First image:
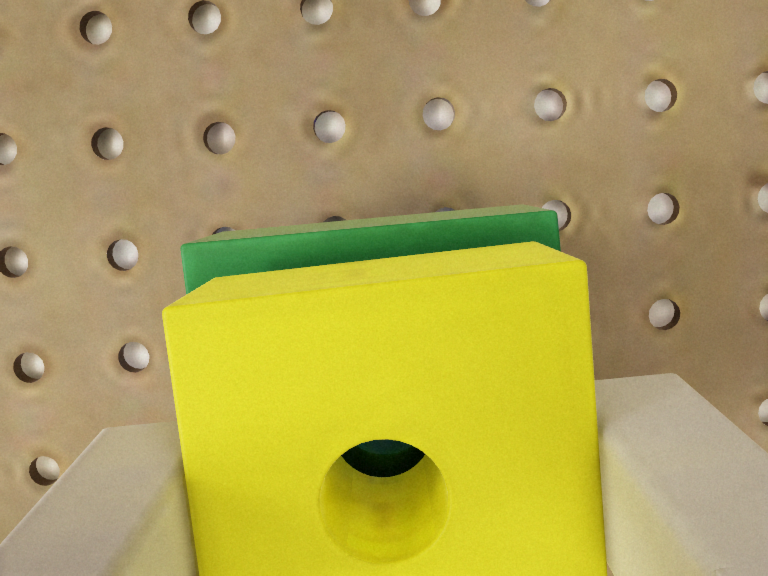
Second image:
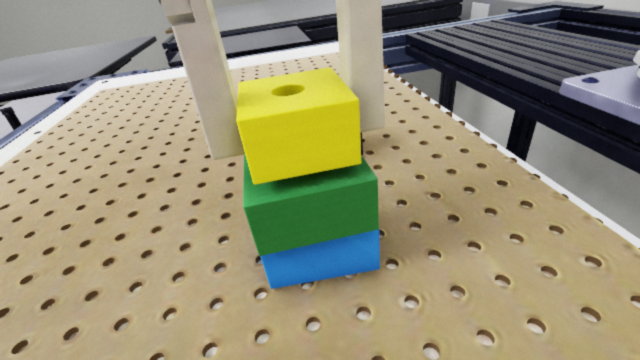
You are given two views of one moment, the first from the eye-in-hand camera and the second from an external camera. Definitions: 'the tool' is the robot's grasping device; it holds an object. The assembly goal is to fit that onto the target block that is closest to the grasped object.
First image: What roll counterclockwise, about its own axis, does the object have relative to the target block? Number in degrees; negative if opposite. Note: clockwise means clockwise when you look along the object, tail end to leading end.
0.6

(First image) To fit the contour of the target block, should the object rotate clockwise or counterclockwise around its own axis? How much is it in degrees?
Clockwise, 0.6°

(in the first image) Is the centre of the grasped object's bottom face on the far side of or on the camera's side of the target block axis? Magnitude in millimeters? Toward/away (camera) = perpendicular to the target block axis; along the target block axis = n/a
0.0 mm

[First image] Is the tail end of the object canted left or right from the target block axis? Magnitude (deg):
Right, 0.6°

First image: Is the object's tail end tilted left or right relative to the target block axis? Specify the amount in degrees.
Right, 0.6°

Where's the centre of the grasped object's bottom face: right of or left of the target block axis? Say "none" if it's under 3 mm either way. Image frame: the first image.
none

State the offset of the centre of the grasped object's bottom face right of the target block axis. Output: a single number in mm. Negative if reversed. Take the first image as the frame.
0.4

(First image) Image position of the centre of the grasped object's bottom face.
(392, 428)

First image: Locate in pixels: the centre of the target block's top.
(390, 416)

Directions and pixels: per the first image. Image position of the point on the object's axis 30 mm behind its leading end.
(397, 502)

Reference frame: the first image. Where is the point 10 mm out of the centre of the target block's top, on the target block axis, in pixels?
(390, 434)

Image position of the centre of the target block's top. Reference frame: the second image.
(301, 158)

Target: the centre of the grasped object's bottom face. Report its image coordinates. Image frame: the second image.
(300, 147)

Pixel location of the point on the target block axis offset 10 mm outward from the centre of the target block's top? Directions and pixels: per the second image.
(298, 141)

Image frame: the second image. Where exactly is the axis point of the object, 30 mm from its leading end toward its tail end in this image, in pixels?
(291, 89)

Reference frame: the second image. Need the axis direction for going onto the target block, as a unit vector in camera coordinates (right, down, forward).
[0.12, 0.82, 0.56]

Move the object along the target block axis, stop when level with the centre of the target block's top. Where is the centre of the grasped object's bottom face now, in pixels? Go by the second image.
(302, 158)

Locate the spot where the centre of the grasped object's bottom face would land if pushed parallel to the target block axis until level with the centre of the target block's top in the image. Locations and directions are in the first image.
(392, 416)

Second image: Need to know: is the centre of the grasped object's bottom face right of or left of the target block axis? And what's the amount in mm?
Right, 0.4 mm
